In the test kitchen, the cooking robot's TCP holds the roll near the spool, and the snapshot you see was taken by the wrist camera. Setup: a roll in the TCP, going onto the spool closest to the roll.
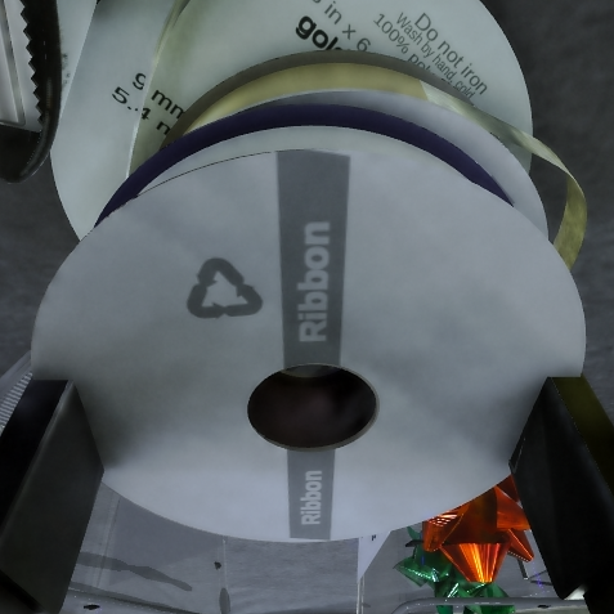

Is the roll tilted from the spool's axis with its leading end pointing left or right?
Left
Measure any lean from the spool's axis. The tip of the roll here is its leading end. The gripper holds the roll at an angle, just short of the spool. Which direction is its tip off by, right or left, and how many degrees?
Left, 2 degrees
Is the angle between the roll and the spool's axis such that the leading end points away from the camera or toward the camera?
Away
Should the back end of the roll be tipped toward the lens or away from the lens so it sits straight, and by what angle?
Away from the lens, 9°
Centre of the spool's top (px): (334, 299)
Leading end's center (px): (309, 333)
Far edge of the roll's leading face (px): (319, 463)
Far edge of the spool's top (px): (336, 409)
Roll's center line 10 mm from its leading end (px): (311, 370)
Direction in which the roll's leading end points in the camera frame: [-0.04, -0.61, 0.79]
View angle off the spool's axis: 45°
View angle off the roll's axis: 40°
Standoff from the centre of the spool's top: 8.9 mm
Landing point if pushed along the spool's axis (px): (308, 301)
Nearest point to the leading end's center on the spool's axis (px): (336, 332)
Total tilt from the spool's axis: 10°
